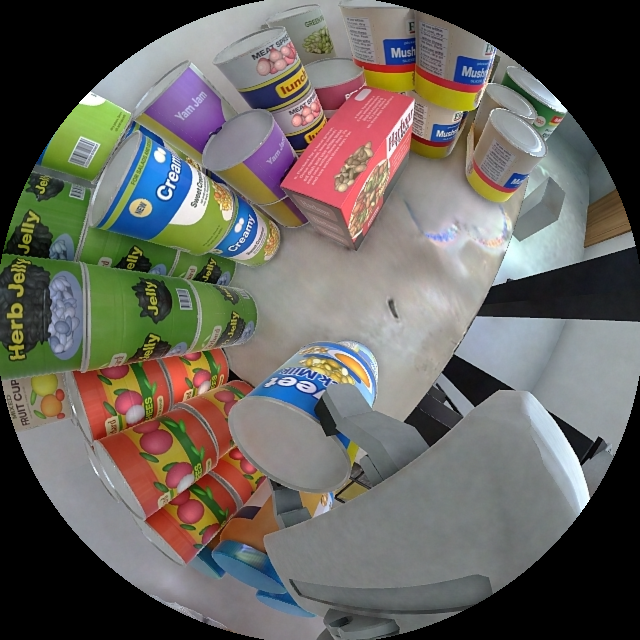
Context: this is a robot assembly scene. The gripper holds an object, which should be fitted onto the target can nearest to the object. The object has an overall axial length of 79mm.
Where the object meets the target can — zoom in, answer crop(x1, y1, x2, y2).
crop(230, 300, 450, 520)
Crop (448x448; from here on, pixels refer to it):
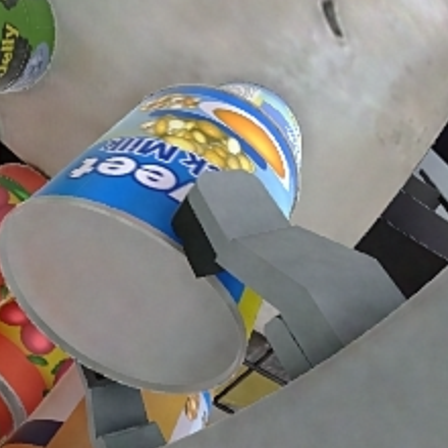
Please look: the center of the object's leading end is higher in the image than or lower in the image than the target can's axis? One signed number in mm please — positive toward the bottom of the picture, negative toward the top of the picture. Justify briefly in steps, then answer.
Leading end at (204, 171), target can at (215, 183)
Gap along the axis ≈ 20.7 mm
Pushed straight on, it lands at (214, 157)
Its miss has a component of 25.5 px toward the top of the picture
Scale that way ≈ 2.14 px/mm
Offset = 25.5 / 2.14 = 11.9 mm
=> -11.9
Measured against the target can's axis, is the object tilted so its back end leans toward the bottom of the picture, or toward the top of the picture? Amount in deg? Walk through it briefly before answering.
Leading end at (204, 171)
50 mm back along its center line: (151, 251)
If it were straight, that would be at (166, 220)
The difference has a component of 35.0 px toward the bottom of the picture
At about 2.91 px/mm, that's 35.0 / 2.91 = 12.0 mm
Its back end leans asin(12.0 / 50) = 14° that way, so its leading end points toward the top of the picture
=> Down, 14°
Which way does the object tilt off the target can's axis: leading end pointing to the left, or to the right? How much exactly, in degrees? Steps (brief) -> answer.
Leading end at (204, 171)
50 mm back along its center line: (151, 251)
If it were straight, that would be at (166, 220)
The difference has a component of 17.2 px to the left
At about 3.19 px/mm, that's 17.2 / 3.19 = 5.4 mm
Its back end leans asin(5.4 / 50) = 6° that way, so its leading end points to the right
=> Right, 6°
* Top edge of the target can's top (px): (216, 99)
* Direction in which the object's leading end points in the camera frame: [0.36, -0.26, 0.89]
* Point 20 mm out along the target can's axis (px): (205, 198)
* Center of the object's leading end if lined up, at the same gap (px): (205, 199)
